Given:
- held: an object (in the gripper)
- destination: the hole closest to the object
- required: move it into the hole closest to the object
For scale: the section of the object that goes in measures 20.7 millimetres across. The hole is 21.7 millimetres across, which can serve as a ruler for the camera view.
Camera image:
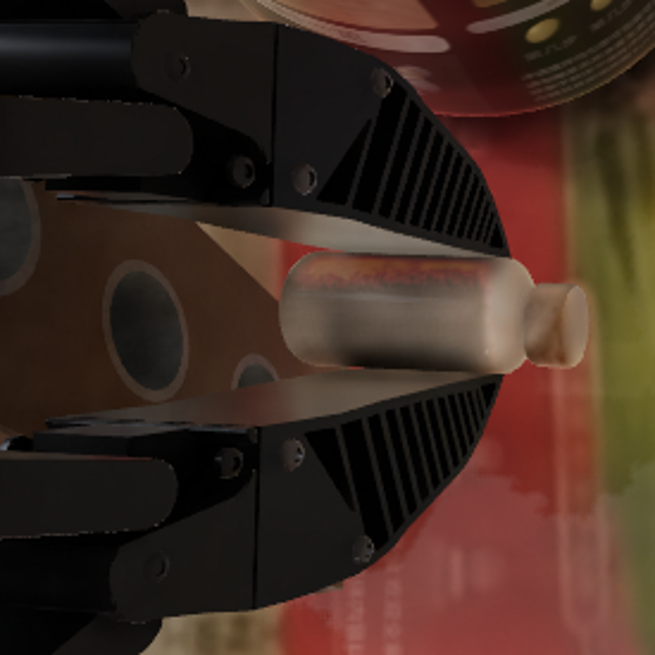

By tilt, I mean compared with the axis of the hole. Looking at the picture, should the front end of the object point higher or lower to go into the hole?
lower

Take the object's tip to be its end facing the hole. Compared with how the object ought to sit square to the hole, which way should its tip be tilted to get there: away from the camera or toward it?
Toward it

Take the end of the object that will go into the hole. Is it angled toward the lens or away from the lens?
Away from the lens

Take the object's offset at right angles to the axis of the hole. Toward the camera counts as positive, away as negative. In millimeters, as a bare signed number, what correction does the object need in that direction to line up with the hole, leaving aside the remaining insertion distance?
-3.9

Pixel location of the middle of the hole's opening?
(148, 330)

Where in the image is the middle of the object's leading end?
(310, 307)

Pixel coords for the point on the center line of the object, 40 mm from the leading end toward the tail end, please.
(527, 317)

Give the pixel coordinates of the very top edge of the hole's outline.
(136, 270)

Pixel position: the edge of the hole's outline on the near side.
(111, 335)

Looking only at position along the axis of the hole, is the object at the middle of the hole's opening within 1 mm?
no

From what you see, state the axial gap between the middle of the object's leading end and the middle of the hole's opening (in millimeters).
29.4 mm

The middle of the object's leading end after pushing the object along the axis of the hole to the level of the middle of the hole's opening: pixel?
(135, 332)

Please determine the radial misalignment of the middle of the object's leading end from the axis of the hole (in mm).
3.9 mm
